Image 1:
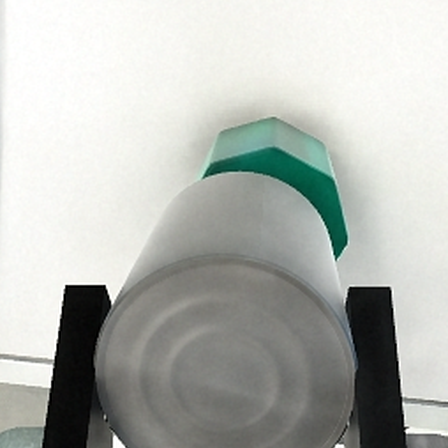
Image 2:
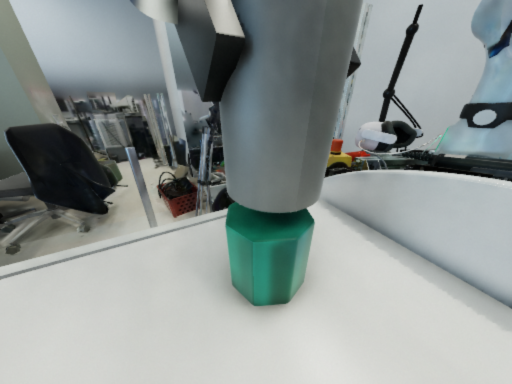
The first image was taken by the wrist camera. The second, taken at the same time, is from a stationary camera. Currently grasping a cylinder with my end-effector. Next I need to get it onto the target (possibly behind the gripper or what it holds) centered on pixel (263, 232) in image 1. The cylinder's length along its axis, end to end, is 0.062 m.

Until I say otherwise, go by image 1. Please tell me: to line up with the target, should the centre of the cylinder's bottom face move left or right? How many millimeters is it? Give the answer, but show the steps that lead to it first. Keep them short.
Leading end at (240, 262), target at (263, 232)
Gap along the axis ≈ 8.9 mm
Pushed straight on, it lands at (241, 249)
Its miss has a component of 21.1 px left
Scale that way ≈ 4.11 px/mm
Offset = 21.1 / 4.11 = 5.1 mm
Answer: Right, 5.1 mm
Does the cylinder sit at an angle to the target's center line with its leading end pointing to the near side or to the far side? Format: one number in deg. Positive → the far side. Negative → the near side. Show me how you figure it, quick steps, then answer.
If it were straight, the cylinder would be seen about 20° from end-on
It's seen about 19° from end-on
Its rear end leans 20 - 19 = 1° to the near side, so its leading end points to the far side
Answer: +1
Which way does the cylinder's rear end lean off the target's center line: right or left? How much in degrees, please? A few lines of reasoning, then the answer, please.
Leading end at (240, 262)
50 mm back along its center line: (227, 352)
If it were straight, that would be at (229, 360)
The difference has a component of 1.6 px left
At about 5.66 px/mm, that's 1.6 / 5.66 = 0.3 mm
Its rear end leans asin(0.3 / 50) = 0° that way
Answer: 0°
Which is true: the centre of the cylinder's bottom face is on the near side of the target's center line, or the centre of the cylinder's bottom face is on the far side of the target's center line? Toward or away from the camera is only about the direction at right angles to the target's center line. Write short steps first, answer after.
Image 1: leading end at (240, 262), target at (263, 232)
Image 2: leading end at (272, 188), target at (268, 211)
Let g be the gap along the axis, d the offset away from image 1's camera, and s the offset to the right in image 1
s ≈ -5.1 mm
In image 1 it looks 7.0 mm out along the axis: 0.31 g + 0.95 d + 0.04 s = 7.0
In image 2 it looks 11.1 mm out along the axis: 0.84 g + 0.46 d - 0.3 s = 11.1
Solving: g = 8.8 mm, d = 4.7 mm
Answer: Far side
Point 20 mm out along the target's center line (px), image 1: (262, 261)
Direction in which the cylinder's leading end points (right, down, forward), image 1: [0.07, -0.39, 0.92]
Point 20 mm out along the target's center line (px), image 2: (269, 170)
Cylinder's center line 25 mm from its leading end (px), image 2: (276, 133)
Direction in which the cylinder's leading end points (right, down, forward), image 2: [-0.01, 0.88, 0.47]
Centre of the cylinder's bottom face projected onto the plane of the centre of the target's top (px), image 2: (271, 204)
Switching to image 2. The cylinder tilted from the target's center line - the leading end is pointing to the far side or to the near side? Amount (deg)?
Far side, 1°
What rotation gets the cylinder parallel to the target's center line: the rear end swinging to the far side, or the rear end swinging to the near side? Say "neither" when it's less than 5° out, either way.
neither
